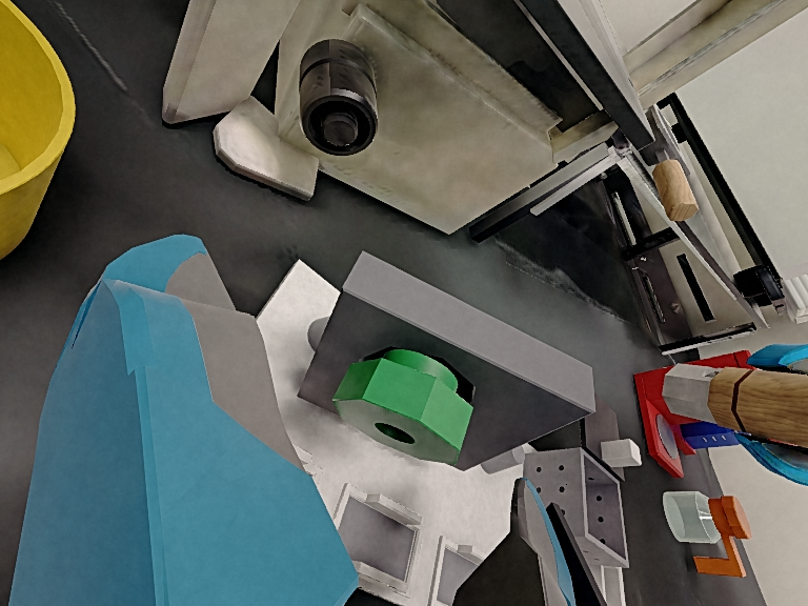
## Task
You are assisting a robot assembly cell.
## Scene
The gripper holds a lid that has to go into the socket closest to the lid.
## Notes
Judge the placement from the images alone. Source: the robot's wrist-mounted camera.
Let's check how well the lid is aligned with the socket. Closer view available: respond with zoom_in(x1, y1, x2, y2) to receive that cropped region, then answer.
zoom_in(320, 220, 570, 470)
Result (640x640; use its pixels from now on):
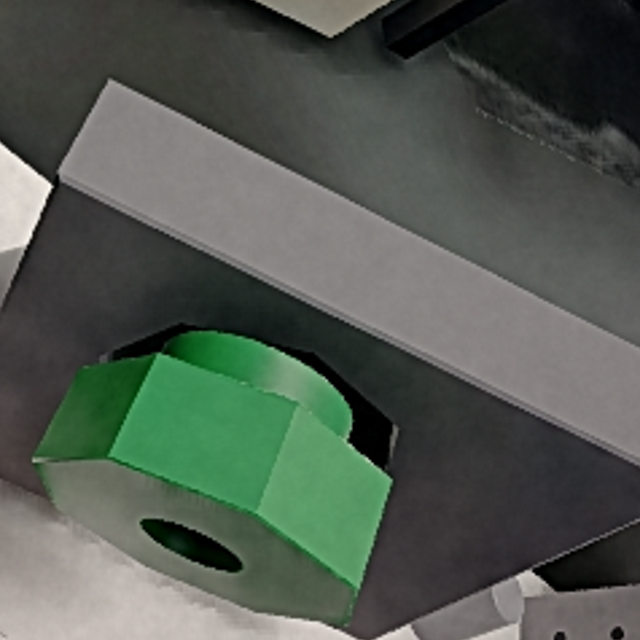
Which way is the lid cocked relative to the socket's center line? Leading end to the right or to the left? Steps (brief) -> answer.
Leading end at (255, 388)
20 mm back along its center line: (200, 523)
If it were straight, that would be at (217, 520)
The difference has a component of 15.8 px to the left
At about 7.99 px/mm, that's 15.8 / 7.99 = 2.0 mm
Its tail end leans asin(2.0 / 20) = 6° that way, so its leading end points to the right
=> right
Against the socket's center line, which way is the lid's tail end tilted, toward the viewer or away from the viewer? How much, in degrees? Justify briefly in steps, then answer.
If it were straight, the lid would be seen about 58° from end-on
It's seen about 66° from end-on
Its tail end leans 66 - 58 = 8° away from the viewer, so its leading end points toward the viewer
=> 8 degrees away
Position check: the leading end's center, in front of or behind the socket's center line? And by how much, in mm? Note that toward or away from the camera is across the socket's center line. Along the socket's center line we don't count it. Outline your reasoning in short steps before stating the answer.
Leading end at (255, 388), socket at (242, 425)
Gap along the axis ≈ 4.4 mm
Pushed straight in, it lands at (263, 362)
Its miss has a component of 65.7 px toward the viewer
Scale that way ≈ 3.59 px/mm
Offset = 65.7 / 3.59 = 18.3 mm
=> 18.3 mm in front
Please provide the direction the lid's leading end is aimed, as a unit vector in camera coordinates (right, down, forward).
[0.38, -0.76, 0.53]
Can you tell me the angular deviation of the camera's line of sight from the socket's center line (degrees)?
60
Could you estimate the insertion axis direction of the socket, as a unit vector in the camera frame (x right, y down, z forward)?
[0.27, -0.70, 0.66]
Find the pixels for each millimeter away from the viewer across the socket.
3.3
